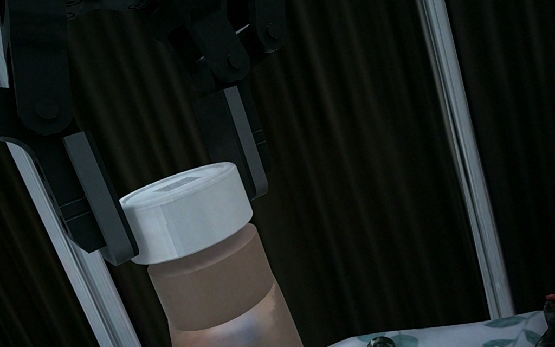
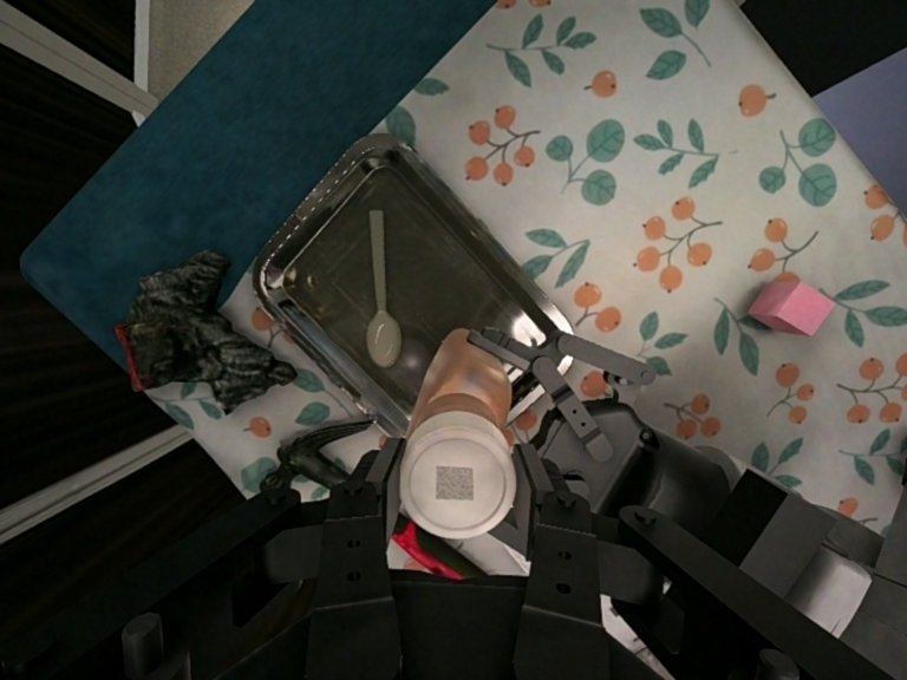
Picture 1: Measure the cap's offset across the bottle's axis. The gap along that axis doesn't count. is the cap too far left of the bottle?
yes
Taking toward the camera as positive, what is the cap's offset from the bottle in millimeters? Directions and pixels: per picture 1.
-3 mm
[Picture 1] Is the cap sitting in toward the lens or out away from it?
out
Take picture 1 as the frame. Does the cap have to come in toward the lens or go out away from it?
in
